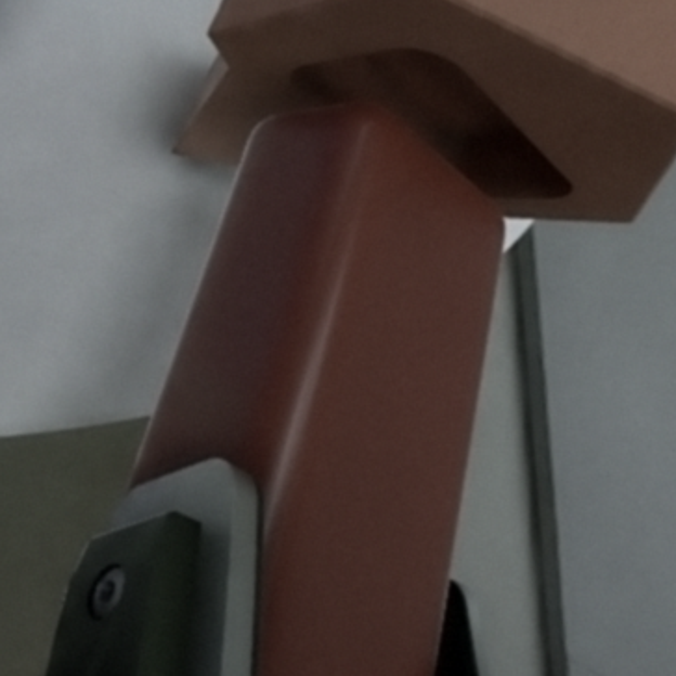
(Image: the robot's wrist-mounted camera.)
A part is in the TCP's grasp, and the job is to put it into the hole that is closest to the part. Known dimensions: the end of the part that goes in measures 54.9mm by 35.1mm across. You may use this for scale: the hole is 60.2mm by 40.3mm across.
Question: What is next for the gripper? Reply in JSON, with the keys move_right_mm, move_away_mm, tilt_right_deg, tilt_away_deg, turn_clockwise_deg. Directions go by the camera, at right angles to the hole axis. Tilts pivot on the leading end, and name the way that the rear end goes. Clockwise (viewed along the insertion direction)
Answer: {"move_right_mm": 7.6, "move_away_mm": -3.7, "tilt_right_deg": -3, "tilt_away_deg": 1, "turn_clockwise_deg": -2}

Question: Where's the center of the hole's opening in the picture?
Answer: (435, 137)

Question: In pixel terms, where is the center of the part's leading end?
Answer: (391, 158)

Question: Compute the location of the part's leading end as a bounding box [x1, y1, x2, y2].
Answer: [268, 91, 502, 203]

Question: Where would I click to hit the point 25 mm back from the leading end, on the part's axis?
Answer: (362, 272)

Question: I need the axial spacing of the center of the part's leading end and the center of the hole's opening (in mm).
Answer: 6

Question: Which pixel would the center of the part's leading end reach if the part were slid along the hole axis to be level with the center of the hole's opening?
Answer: (398, 134)

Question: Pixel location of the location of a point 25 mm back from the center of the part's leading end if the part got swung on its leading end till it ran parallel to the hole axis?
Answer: (356, 270)

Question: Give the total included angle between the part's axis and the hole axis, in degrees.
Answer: 3
